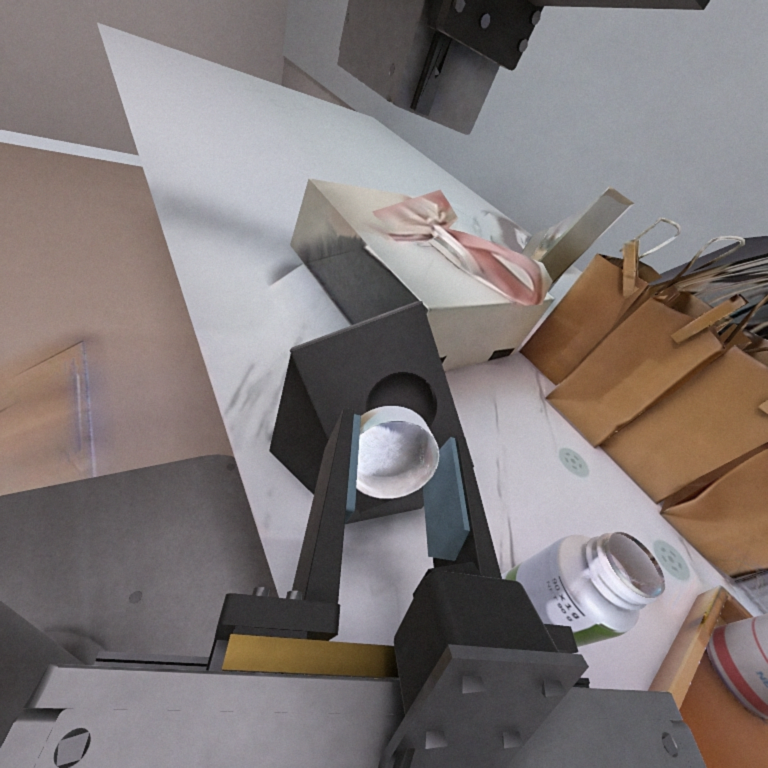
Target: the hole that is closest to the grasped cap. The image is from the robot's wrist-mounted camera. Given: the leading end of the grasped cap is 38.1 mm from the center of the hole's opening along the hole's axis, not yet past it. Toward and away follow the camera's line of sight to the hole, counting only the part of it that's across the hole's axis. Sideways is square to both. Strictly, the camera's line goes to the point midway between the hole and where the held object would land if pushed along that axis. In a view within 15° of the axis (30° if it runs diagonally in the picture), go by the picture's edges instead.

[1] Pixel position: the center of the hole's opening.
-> (401, 408)
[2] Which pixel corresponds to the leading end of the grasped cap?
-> (388, 442)
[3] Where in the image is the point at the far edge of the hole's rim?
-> (418, 437)
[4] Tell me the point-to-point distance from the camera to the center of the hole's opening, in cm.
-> 19.6 cm
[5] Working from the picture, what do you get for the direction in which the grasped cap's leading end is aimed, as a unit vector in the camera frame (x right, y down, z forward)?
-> [-0.13, -0.43, 0.90]
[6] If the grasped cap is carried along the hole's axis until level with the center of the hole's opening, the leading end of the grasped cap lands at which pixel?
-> (376, 416)
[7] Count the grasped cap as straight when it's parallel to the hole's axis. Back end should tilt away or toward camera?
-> toward
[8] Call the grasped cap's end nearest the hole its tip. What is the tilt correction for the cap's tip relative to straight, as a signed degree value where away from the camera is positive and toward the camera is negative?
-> +11.0°
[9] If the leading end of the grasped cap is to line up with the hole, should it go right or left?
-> Right
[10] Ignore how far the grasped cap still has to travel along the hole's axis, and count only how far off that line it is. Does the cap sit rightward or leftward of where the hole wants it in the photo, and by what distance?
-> Leftward, 14.4 mm
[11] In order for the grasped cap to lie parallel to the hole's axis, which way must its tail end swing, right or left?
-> Right
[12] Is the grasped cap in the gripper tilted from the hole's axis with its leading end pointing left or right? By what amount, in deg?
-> Right, 6.7°
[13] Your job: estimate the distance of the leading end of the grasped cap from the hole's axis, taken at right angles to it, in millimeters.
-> 14.6 mm
